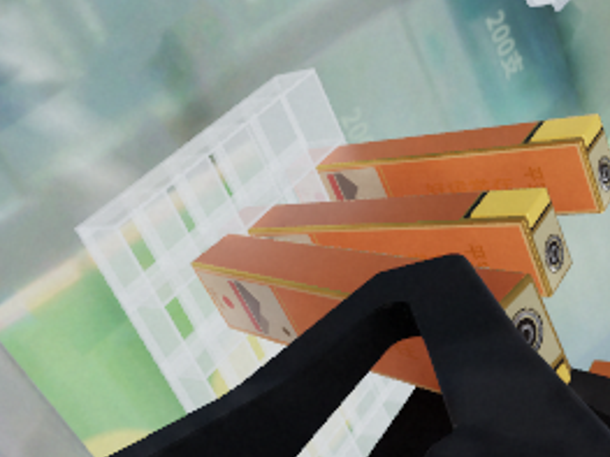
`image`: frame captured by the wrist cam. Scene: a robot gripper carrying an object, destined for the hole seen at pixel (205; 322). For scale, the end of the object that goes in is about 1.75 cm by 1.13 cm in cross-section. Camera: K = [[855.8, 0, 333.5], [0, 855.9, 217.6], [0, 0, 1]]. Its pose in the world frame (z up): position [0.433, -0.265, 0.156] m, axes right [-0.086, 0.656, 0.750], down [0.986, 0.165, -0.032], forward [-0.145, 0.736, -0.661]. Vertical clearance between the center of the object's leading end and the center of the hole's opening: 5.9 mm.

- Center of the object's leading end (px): (228, 280)
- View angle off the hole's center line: 40 deg
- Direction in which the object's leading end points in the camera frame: [-0.60, -0.05, 0.80]
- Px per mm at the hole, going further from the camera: 3.6
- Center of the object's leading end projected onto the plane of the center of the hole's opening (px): (210, 280)
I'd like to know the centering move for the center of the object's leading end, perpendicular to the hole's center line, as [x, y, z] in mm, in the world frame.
[9.0, -0.1, 0.0]
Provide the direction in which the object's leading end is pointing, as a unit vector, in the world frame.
[-0.12, 0.19, -0.98]
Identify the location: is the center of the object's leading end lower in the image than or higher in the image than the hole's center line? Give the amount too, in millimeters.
Higher, 9 mm
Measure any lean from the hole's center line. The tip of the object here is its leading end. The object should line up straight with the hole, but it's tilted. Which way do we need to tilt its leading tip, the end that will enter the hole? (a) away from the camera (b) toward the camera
b
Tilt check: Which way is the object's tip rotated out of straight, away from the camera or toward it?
The tip is rotated 11° away from the camera.
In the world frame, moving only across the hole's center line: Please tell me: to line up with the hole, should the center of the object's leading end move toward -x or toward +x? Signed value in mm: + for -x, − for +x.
-9
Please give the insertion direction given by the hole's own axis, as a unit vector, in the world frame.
[0.00, 0.00, -1.00]
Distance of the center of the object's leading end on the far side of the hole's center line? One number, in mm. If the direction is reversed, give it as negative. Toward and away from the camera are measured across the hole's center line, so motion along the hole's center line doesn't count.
1
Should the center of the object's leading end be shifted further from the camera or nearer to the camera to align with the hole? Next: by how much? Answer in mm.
Nearer, 1 mm
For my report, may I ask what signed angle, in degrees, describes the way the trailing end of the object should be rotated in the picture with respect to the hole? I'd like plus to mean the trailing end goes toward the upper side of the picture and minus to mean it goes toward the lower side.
+6°
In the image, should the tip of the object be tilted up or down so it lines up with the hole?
down
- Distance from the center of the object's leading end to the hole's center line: 9 mm
